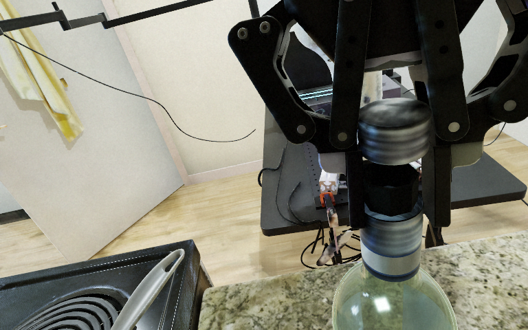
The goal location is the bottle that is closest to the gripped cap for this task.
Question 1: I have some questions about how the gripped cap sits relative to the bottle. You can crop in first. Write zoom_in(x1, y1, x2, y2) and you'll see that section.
zoom_in(310, 110, 440, 240)
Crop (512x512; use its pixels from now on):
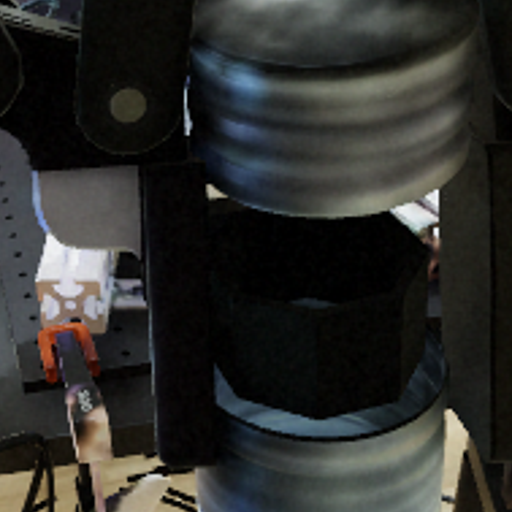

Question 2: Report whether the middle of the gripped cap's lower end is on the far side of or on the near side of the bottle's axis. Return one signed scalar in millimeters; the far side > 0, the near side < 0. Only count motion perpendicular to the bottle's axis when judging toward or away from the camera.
8.1

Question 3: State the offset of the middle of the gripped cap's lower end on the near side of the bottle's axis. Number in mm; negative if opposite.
-8.1

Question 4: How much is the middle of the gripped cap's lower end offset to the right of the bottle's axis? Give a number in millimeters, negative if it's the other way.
1.3

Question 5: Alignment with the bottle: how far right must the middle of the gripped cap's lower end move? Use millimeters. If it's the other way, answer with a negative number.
-1.3

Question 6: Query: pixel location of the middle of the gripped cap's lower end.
(323, 148)

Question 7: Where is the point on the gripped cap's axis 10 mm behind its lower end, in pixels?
(324, 71)

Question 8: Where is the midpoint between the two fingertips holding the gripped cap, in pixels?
(332, 426)

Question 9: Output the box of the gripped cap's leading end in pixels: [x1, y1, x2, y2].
[190, 86, 467, 220]

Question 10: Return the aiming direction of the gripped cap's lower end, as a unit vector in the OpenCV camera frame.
[0.22, 0.82, 0.52]

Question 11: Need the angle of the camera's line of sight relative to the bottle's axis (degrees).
54.5

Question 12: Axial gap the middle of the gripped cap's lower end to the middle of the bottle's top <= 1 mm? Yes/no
no

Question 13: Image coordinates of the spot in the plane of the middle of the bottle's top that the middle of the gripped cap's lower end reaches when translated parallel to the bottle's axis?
(323, 212)
